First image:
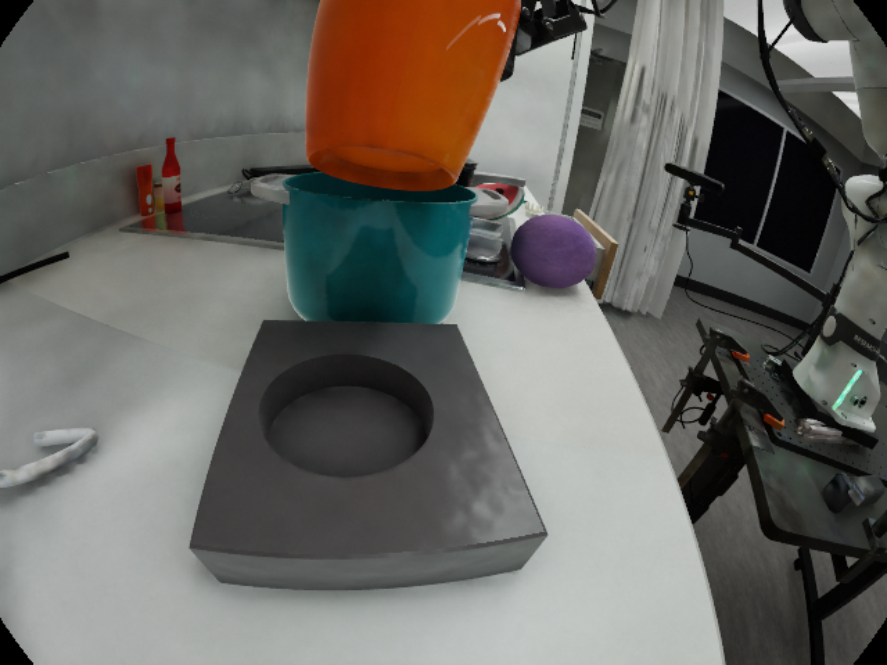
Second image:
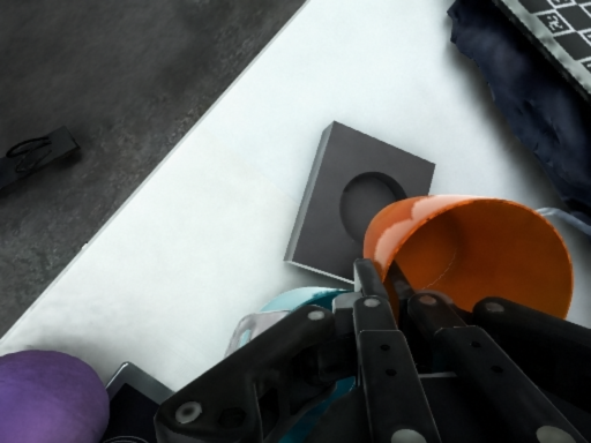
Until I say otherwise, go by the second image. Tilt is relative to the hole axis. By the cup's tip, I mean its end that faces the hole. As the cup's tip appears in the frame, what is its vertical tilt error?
Tip tilted up
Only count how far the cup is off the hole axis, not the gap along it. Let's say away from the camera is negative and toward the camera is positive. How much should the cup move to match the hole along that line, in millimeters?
-23.3 mm
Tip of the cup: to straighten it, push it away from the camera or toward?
Toward
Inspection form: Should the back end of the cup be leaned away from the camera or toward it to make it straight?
The back end should be leaned 15° away from the camera.
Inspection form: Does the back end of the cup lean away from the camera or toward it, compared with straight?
The back end leans 15° toward the camera.
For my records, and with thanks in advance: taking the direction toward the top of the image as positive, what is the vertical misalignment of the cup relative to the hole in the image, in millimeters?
-25.2 mm
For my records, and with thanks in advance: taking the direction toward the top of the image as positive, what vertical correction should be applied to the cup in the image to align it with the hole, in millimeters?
+25.2 mm
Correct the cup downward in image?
No
